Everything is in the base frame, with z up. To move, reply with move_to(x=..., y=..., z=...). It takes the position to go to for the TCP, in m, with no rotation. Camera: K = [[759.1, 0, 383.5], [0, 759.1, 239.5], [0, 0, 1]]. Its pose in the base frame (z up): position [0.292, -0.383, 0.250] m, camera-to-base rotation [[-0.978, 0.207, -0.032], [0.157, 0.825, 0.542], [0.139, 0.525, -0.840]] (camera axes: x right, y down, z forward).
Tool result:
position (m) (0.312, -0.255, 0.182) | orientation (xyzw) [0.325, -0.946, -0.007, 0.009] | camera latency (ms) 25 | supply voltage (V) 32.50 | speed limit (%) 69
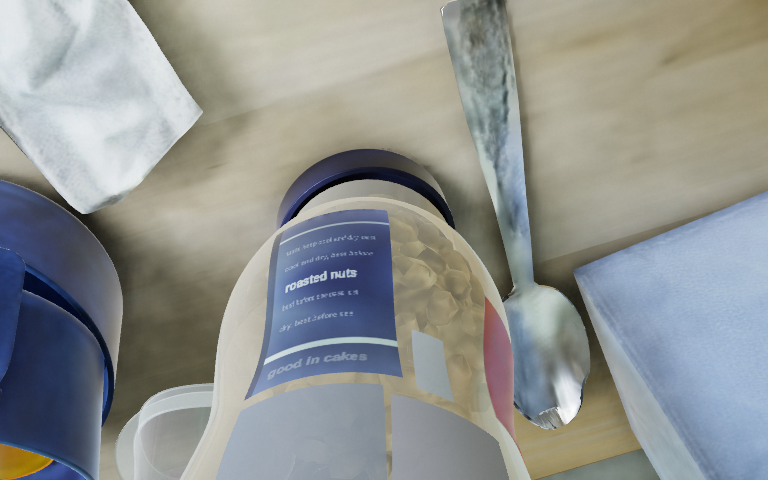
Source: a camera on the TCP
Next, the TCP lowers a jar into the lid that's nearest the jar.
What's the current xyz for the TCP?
(0.312, -0.255, 0.182)

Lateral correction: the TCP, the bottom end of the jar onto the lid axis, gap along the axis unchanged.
move_to(x=0.312, y=-0.255, z=0.182)

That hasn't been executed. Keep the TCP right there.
move_to(x=0.312, y=-0.255, z=0.182)
